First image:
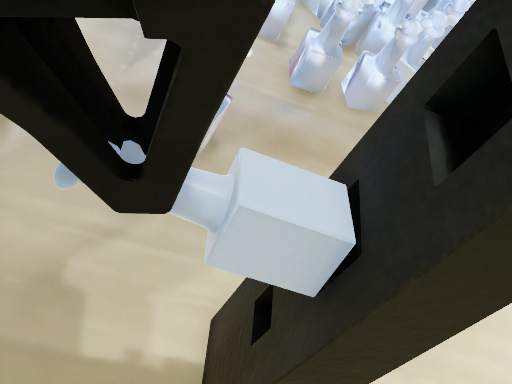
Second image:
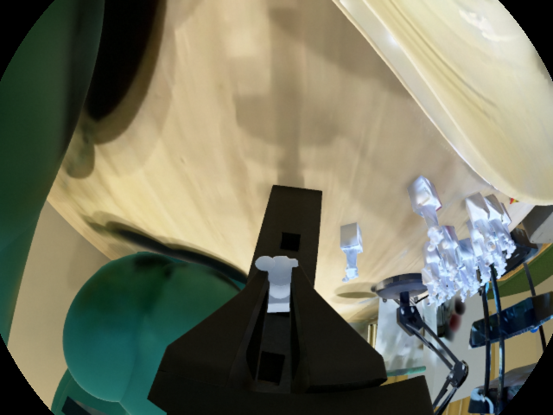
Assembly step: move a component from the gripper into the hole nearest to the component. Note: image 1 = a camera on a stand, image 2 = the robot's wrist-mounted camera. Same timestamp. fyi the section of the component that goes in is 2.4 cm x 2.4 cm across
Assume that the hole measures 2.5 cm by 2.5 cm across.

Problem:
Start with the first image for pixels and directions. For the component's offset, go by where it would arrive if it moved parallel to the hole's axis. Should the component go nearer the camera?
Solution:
Yes

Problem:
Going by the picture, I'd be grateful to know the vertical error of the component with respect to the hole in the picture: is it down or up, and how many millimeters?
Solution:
Down, 1 mm

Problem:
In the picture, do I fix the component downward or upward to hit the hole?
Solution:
Fix it upward in the picture.

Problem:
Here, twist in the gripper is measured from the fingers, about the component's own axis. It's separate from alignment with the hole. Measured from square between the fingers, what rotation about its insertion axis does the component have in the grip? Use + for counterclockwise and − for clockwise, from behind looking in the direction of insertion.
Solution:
6°

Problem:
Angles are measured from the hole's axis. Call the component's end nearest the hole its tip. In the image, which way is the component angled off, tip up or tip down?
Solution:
Tip down

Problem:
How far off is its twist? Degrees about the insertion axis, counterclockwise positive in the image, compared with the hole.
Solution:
+13

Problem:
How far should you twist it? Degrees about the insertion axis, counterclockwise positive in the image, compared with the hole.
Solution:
-13
